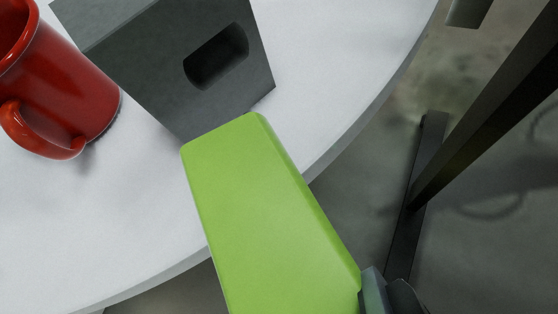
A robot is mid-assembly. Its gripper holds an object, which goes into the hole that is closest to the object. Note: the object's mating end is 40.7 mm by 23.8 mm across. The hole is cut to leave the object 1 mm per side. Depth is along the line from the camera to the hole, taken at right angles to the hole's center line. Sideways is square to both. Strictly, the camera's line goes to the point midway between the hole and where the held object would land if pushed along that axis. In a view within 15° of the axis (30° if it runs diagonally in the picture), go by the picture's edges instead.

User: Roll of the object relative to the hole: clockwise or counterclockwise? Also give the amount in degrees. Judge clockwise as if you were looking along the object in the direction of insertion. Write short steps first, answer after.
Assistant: Across its leading end, its midline runs from (184, 161) to (267, 119)
Matched to the hole, that would run from (184, 161) to (267, 119)
So it's rolled about 0°
Answer: 0°
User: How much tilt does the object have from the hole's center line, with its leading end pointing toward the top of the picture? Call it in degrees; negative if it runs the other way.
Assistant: 17
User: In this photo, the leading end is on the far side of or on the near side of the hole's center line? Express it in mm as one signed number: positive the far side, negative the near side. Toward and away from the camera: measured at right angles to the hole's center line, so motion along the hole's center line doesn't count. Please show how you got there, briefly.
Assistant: Leading end at (226, 140), hole at (218, 58)
Gap along the axis ≈ 59.1 mm
Pushed straight in, it lands at (161, 70)
Its miss has a component of 33.9 px to the near side
Scale that way ≈ 1.61 px/mm
Offset = 33.9 / 1.61 = 21.1 mm
Answer: -21.1
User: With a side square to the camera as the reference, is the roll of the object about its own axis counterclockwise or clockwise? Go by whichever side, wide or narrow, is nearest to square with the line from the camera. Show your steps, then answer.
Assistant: Across its leading end, its midline runs from (184, 161) to (267, 119)
Square to the camera, that would run from (181, 159) to (268, 122)
So it's rolled about 7° counterclockwise
Answer: Counterclockwise
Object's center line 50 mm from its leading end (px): (279, 258)
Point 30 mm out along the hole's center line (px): (249, 84)
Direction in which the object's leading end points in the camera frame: [-0.43, -0.82, 0.37]
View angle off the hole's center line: 42°
